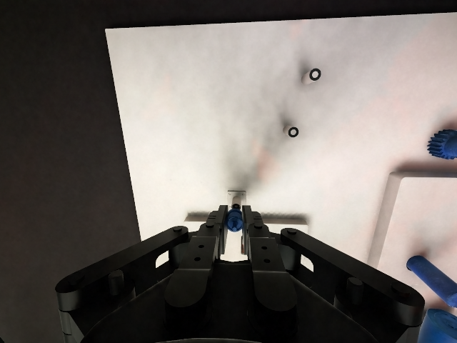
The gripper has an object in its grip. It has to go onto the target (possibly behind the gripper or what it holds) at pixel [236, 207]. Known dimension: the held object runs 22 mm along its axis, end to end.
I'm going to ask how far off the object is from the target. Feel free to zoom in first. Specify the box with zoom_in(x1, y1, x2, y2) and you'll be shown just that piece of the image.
zoom_in(190, 180, 290, 280)
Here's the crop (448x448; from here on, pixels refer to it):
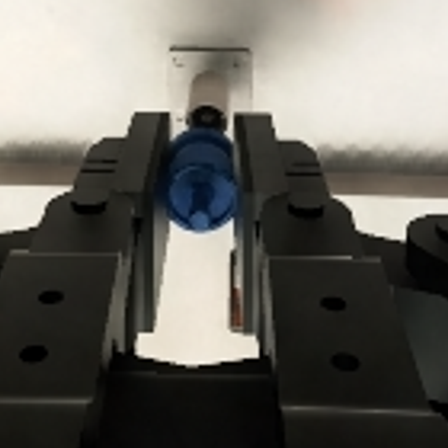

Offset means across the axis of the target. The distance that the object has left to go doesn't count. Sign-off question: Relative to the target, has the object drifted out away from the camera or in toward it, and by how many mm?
Out away from the camera, 6.8 mm

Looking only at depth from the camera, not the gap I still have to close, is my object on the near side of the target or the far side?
It's on the far side.

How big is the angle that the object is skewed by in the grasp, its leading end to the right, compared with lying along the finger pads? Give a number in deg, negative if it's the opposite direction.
0

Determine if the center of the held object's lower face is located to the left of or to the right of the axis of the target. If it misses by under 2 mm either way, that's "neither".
neither

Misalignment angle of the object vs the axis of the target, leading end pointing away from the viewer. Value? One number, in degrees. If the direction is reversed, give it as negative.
4
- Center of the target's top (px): [207, 123]
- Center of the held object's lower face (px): [202, 159]
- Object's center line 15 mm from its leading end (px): [201, 198]
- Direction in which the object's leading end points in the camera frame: [0.05, -0.23, 0.97]
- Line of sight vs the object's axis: 26°
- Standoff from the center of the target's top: 1.7 mm
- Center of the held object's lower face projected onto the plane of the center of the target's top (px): [202, 154]
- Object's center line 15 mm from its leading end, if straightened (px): [199, 203]
